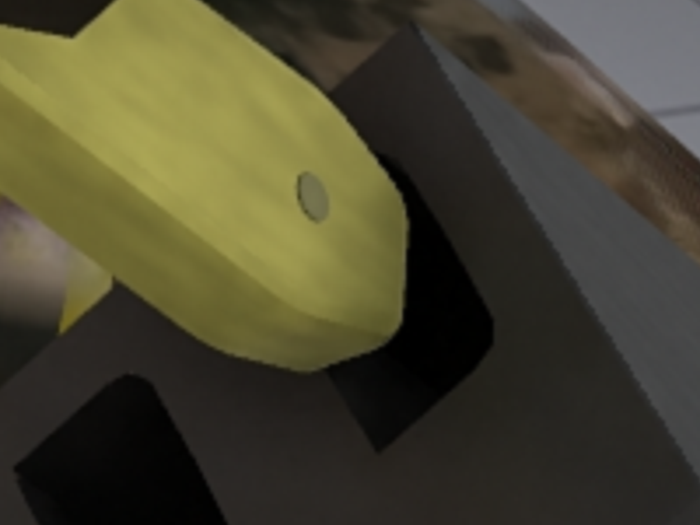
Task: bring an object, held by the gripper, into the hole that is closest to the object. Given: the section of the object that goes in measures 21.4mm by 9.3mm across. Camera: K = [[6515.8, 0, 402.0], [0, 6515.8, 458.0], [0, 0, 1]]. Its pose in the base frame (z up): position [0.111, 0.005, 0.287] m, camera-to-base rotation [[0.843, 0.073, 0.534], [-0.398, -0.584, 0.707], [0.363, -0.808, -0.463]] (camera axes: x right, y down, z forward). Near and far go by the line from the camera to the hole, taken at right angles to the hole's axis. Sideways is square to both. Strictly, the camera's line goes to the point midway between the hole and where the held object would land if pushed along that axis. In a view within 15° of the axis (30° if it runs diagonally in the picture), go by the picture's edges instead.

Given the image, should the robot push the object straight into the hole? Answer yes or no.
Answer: No. Twist the object 29 degrees anticlockwise, as seen from its rear end. Then push it straight in.

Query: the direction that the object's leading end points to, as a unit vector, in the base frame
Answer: [0.90, -0.02, -0.44]

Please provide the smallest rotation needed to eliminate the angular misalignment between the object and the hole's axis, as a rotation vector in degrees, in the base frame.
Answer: [0, 2, 1]

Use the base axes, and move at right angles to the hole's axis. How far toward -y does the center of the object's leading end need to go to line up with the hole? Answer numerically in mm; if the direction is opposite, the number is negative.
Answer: -0.1

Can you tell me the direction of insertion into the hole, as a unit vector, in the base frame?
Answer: [0.88, 0.00, -0.47]
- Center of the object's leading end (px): (369, 289)
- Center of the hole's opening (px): (380, 293)
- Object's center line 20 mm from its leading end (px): (205, 167)
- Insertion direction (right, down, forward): [0.58, 0.44, 0.69]
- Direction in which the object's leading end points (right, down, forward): [0.60, 0.43, 0.67]
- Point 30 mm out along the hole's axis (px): (142, 104)
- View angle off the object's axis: 49 degrees
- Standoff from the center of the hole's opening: 1.2 mm
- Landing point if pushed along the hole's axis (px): (378, 296)
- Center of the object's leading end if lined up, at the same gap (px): (371, 286)
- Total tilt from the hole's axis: 2 degrees
